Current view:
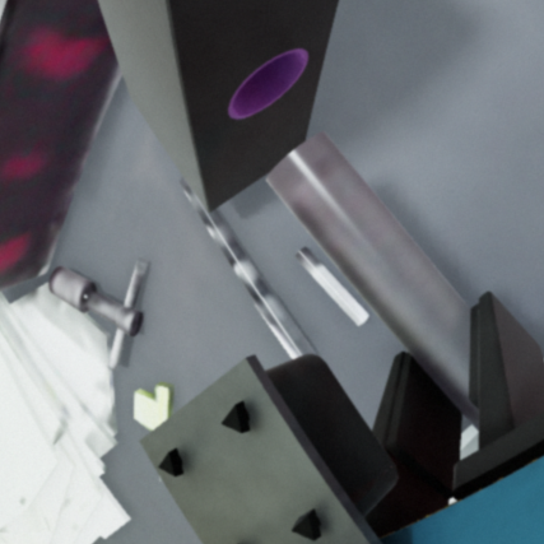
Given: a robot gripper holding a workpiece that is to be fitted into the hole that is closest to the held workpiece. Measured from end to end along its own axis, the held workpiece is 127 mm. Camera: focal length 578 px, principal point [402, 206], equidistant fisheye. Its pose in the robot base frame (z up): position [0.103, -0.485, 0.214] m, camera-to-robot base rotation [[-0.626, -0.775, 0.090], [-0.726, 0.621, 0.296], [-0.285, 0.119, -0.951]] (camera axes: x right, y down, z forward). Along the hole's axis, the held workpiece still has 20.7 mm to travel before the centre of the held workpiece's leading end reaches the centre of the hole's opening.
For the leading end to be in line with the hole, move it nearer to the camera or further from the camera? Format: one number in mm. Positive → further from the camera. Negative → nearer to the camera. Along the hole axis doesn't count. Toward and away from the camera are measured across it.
+2
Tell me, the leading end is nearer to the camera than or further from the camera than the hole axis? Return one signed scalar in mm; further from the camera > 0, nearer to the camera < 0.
-2
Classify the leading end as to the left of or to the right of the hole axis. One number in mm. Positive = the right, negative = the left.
-6
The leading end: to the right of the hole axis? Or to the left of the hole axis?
left
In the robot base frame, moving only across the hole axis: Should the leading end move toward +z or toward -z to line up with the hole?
-z
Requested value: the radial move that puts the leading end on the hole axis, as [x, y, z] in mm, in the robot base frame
[0.0, -5.0, -4.5]
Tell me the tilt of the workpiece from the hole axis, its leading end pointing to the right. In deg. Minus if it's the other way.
-1
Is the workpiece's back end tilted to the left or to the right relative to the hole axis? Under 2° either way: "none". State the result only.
none
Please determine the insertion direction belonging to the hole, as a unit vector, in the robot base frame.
[1.00, 0.00, 0.00]
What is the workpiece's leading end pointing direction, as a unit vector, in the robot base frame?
[0.99, -0.03, 0.11]
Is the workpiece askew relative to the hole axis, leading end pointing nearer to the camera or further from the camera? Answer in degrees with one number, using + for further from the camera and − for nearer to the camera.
-6
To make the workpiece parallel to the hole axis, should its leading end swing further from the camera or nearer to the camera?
further
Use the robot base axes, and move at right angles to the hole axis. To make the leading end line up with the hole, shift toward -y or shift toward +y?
-y
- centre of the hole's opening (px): [268, 84]
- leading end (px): [292, 152]
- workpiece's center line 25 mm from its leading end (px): [350, 224]
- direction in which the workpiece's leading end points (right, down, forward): [-0.63, -0.77, -0.02]
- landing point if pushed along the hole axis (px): [248, 96]
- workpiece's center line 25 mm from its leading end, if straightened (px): [349, 225]
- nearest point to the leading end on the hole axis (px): [311, 139]
